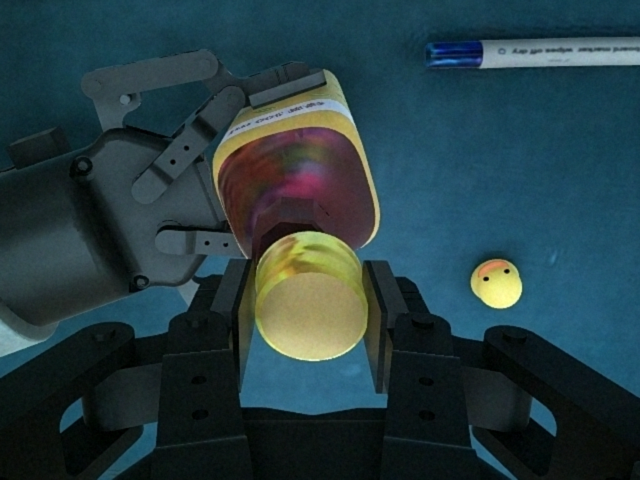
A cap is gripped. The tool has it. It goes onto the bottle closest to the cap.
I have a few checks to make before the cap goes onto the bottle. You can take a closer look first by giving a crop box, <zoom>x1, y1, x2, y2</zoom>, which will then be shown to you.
<zoom>180, 150, 400, 370</zoom>
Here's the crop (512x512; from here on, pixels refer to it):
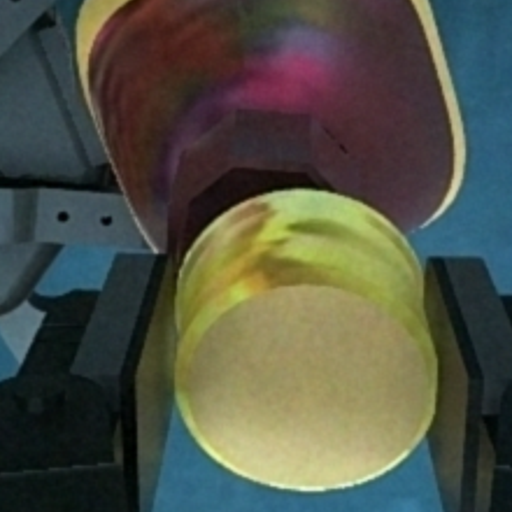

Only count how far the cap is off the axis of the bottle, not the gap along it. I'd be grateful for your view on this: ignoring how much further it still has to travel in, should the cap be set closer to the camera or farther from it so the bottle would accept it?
closer

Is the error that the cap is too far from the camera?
Yes
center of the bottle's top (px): [262, 248]
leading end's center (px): [301, 300]
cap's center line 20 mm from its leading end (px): [303, 378]
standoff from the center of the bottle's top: 3.3 mm
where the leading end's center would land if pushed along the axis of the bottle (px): [301, 289]
